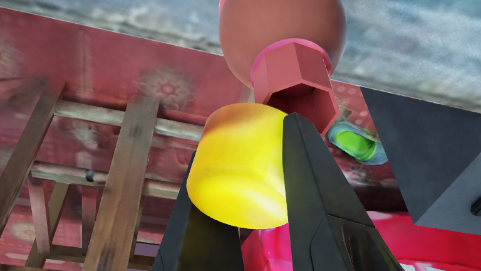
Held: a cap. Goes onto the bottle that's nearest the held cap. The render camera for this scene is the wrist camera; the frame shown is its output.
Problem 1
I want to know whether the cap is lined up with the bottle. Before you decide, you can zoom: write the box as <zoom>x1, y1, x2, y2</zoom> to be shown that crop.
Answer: <zoom>110, 10, 370, 270</zoom>
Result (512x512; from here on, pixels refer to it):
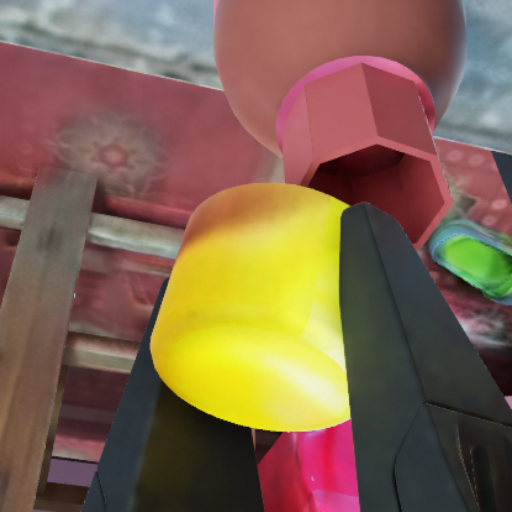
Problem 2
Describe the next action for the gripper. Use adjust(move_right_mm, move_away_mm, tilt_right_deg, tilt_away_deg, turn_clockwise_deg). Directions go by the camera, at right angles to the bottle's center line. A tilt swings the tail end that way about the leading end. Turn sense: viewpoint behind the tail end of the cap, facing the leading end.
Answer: adjust(15.0, -0.1, 13, -6, 0)
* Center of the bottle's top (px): (370, 205)
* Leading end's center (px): (287, 246)
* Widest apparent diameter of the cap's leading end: 196 px
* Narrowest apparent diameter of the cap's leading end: 125 px
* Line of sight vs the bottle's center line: 41°
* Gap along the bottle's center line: 7.5 mm
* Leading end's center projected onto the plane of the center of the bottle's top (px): (284, 217)
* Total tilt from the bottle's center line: 14°
